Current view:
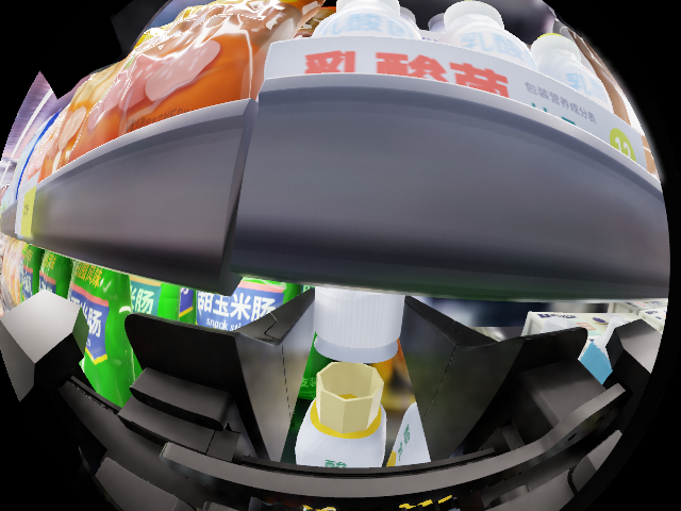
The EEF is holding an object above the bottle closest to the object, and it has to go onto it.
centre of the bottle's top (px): [350, 378]
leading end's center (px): [356, 341]
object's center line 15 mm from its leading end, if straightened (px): [359, 310]
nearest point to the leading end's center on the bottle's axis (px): [353, 345]
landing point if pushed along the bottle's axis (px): [352, 374]

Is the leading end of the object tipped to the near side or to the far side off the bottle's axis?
near side

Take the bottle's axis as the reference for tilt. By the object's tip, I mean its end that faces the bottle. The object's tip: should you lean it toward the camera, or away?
away

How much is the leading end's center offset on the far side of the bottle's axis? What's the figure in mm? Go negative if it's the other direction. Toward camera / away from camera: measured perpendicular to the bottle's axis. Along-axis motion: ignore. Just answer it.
+3.4

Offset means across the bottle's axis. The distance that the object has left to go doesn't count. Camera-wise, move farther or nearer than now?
Nearer
